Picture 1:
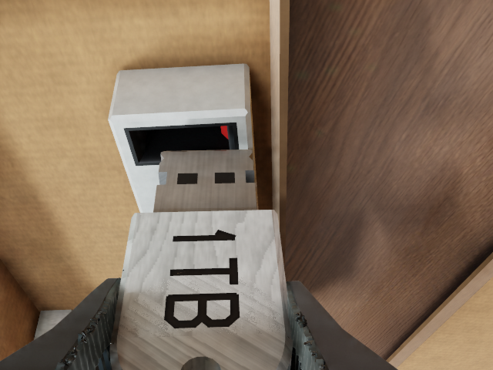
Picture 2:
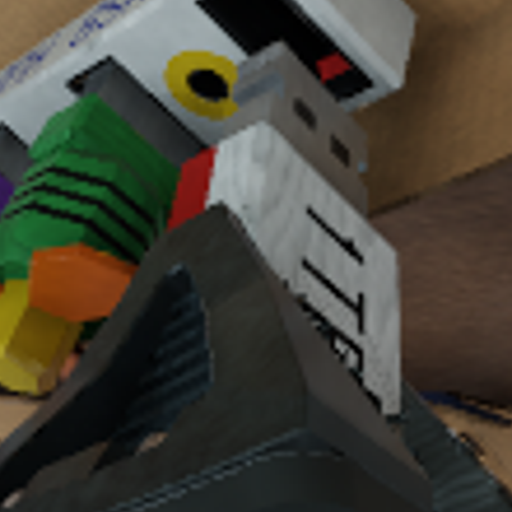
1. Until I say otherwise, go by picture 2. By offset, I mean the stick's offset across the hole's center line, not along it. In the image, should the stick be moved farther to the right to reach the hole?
No

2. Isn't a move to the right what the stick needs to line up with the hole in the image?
No

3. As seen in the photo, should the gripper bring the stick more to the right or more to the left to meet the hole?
It should bring it more to the left.

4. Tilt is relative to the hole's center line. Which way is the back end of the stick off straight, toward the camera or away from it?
Toward the camera, by 8°.

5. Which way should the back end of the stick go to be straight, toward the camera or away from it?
Away from the camera, by 8°.

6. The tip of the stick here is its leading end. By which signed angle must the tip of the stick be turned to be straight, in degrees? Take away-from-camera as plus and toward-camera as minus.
-8°

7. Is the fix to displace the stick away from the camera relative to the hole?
No

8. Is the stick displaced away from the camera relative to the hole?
Yes

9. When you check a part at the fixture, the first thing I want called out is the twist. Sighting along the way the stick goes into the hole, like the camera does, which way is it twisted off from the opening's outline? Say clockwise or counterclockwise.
clockwise

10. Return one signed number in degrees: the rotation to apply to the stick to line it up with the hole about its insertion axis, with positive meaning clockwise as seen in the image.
-4

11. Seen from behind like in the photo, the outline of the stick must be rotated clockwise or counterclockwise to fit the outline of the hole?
counterclockwise

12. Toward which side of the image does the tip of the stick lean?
Left

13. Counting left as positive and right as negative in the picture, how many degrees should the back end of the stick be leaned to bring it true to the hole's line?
8°
